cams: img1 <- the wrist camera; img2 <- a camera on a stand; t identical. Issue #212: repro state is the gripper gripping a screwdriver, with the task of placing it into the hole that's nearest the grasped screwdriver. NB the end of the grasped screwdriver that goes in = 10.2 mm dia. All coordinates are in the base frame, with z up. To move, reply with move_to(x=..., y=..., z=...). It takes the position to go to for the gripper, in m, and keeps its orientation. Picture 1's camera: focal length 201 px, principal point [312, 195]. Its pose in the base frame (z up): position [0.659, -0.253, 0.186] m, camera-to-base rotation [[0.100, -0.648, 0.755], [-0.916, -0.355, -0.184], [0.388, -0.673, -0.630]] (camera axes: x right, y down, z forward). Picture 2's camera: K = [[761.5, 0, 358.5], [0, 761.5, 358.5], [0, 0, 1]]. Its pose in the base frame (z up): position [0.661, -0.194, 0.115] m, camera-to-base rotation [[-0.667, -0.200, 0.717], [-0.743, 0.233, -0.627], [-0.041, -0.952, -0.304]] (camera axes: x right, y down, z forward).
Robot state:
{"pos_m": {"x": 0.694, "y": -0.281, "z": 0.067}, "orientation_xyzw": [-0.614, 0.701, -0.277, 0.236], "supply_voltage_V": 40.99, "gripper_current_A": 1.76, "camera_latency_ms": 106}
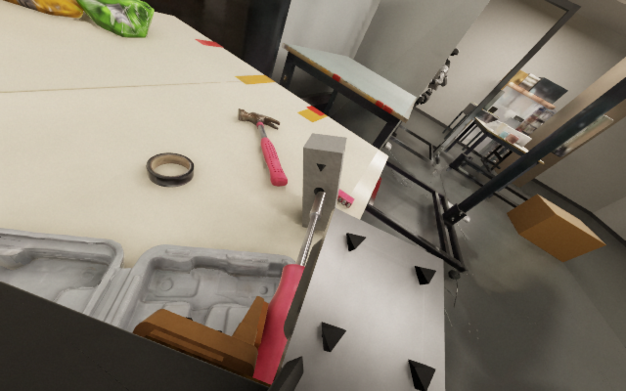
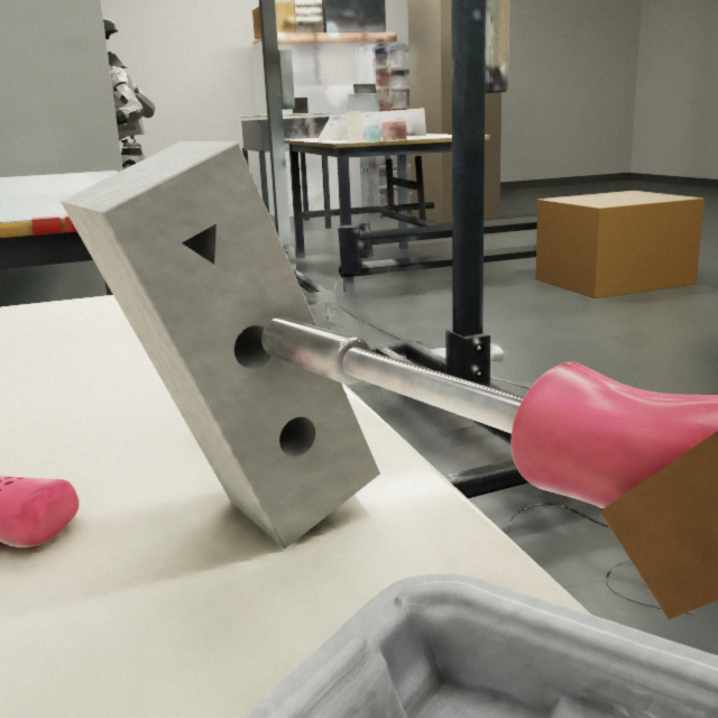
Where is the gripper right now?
{"x": 0.694, "y": -0.281, "z": 0.067}

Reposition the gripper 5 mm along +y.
move_to(x=0.694, y=-0.276, z=0.067)
